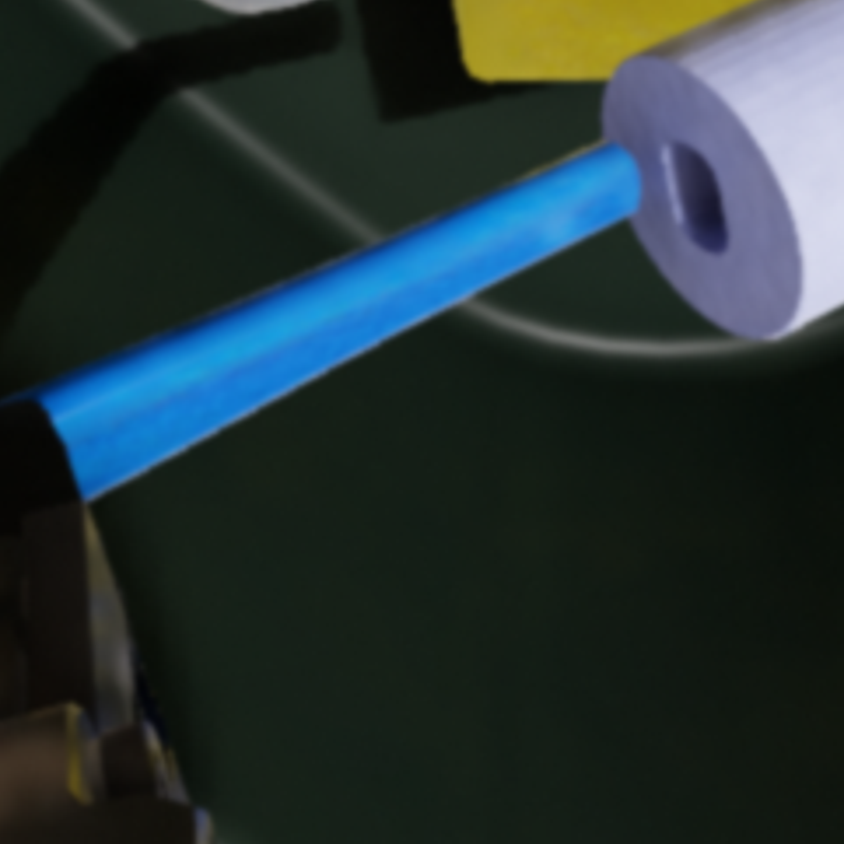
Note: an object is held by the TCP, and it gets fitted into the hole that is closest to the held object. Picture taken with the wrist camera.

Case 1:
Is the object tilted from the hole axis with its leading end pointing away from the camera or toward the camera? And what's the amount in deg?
away, 1°
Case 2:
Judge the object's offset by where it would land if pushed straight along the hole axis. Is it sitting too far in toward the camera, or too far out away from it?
Too far out away from it
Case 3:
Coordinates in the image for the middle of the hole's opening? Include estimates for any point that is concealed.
(695, 197)
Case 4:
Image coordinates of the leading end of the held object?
(630, 170)
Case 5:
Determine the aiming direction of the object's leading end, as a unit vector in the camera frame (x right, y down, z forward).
[0.88, -0.37, 0.29]
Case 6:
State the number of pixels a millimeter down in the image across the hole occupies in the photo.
9.3
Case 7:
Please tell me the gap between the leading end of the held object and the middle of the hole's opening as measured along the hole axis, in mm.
3 mm
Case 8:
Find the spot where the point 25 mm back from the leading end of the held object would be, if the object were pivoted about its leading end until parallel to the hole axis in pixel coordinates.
(442, 259)
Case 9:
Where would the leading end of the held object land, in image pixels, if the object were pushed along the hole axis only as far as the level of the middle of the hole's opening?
(650, 161)
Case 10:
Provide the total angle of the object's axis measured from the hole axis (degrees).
1°
